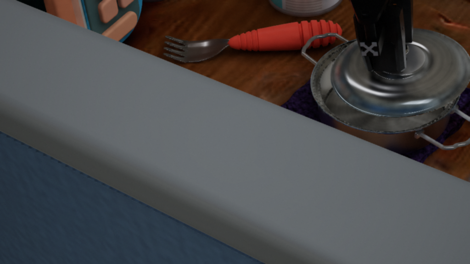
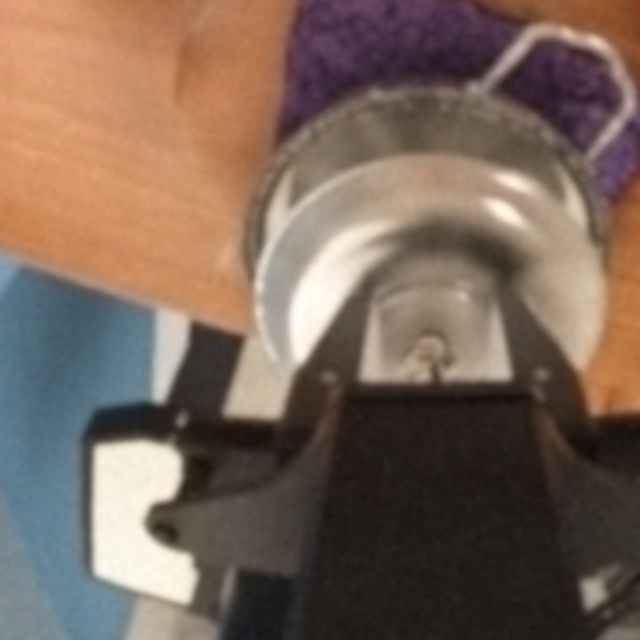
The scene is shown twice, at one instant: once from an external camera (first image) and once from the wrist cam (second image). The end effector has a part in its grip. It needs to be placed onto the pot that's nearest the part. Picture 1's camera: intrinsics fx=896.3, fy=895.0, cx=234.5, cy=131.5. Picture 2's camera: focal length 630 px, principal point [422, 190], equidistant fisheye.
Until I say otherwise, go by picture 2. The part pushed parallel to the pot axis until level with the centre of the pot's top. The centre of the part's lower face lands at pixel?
[429, 293]
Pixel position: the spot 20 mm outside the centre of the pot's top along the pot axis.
[425, 314]
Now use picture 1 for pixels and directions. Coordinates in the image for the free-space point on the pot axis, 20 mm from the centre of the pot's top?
[386, 60]
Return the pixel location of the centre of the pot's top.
[385, 83]
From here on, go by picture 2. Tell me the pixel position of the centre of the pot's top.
[425, 267]
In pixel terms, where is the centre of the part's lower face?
[429, 320]
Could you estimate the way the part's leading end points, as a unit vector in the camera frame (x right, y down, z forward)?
[0.01, -0.40, 0.91]
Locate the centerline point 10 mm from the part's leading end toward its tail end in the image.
[429, 342]
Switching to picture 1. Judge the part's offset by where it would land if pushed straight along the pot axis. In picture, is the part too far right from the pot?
Yes
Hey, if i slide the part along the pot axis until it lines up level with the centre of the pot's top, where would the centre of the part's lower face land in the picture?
[399, 83]
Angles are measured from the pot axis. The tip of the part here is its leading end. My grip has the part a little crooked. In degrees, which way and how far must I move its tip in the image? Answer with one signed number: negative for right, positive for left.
6°
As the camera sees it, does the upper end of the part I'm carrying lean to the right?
No
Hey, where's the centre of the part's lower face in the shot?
[400, 71]
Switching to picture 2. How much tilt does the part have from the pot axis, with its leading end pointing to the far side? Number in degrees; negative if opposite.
6
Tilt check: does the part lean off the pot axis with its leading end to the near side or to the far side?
Far side
